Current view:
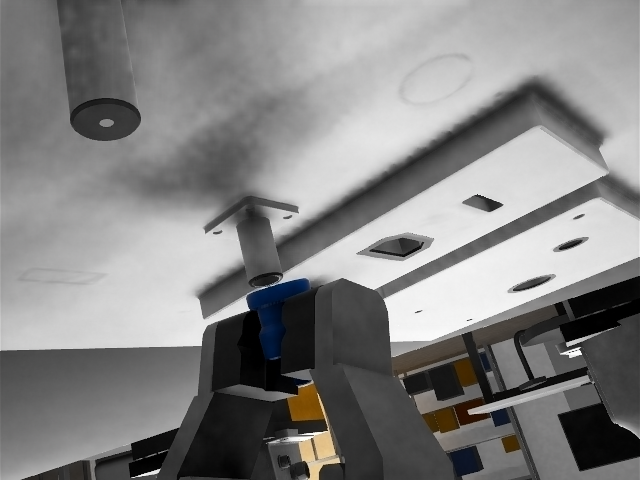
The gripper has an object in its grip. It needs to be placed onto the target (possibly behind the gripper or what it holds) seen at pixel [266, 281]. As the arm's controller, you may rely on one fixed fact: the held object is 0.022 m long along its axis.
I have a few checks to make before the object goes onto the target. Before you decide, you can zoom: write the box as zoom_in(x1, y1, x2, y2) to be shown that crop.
zoom_in(160, 180, 380, 400)
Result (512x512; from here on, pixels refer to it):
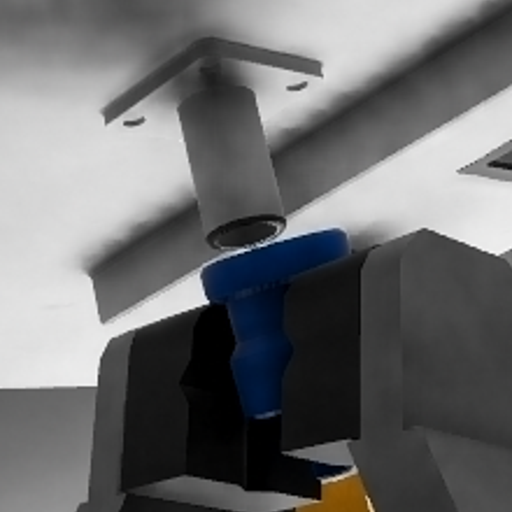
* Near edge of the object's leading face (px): [271, 243]
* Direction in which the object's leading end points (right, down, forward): [-0.28, -0.95, 0.13]
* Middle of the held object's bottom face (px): [271, 248]
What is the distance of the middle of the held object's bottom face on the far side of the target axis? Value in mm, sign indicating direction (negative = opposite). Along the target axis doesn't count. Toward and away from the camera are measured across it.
-6.6
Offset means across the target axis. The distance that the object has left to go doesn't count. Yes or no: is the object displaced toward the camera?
Yes
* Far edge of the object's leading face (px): [271, 254]
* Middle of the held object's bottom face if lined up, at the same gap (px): [256, 273]
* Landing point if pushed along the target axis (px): [262, 210]
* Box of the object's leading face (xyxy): [198, 227, 344, 270]
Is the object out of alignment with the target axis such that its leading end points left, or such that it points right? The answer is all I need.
Left
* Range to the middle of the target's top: 14.0 cm
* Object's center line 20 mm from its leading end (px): [329, 452]
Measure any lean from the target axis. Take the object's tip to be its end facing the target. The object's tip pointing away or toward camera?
toward
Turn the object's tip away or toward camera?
away
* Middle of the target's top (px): [247, 236]
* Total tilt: 14°
